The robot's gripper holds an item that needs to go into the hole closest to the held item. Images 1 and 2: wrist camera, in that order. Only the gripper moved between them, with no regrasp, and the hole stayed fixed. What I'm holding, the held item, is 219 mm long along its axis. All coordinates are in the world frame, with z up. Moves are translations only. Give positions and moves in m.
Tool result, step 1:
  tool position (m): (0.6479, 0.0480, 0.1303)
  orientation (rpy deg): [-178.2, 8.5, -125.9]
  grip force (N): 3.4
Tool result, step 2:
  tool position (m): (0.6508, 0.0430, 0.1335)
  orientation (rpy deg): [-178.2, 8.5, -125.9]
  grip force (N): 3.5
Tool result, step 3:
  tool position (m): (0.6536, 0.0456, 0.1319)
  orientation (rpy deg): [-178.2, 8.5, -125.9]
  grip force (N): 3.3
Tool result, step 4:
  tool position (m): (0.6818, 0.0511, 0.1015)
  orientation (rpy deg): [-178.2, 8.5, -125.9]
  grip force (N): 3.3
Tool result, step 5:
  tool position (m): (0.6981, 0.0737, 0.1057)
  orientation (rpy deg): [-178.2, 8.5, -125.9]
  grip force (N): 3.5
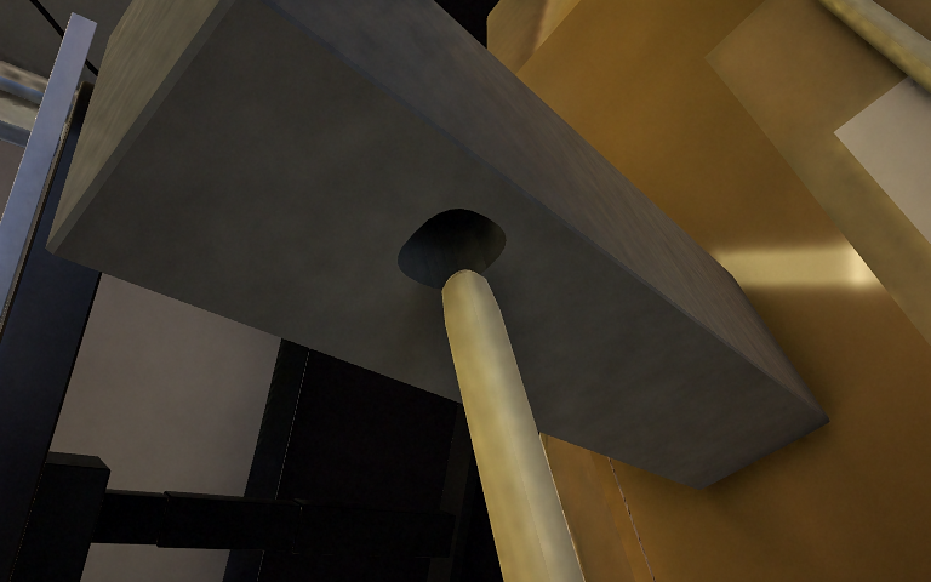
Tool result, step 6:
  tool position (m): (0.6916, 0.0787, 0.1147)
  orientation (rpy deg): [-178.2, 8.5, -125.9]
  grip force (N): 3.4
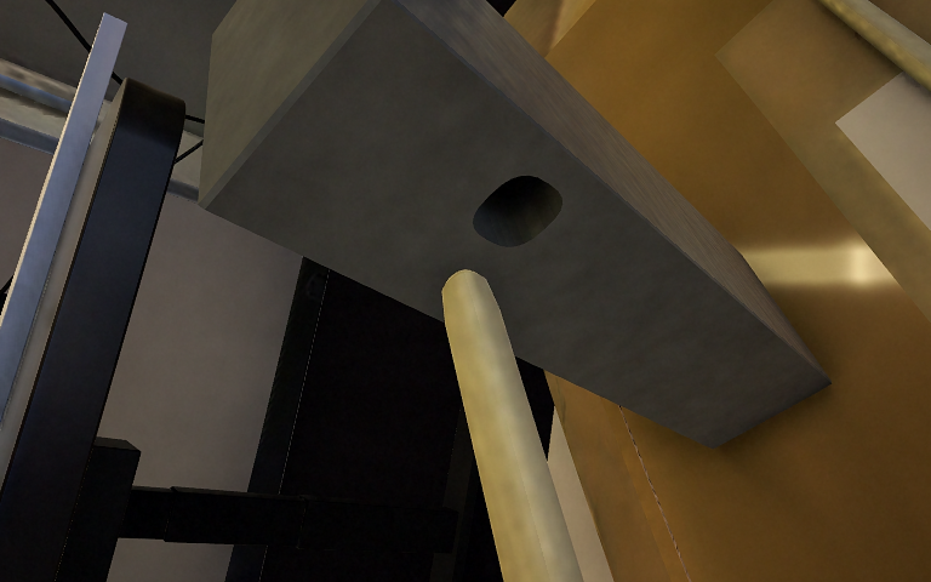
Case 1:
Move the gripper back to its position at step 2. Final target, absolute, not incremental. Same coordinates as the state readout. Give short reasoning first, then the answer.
Now at (0.6916, 0.0787, 0.1147)
Move by (-0.0408, -0.0357, 0.0188)
x: 0.6916 - 0.0408 = 0.6508
y: 0.0787 - 0.0357 = 0.0430
z: 0.1147 + 0.0188 = 0.1335
Final answer: (0.6508, 0.0430, 0.1335)
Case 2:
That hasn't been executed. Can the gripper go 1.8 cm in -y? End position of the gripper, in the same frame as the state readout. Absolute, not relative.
(0.6916, 0.0607, 0.1147)
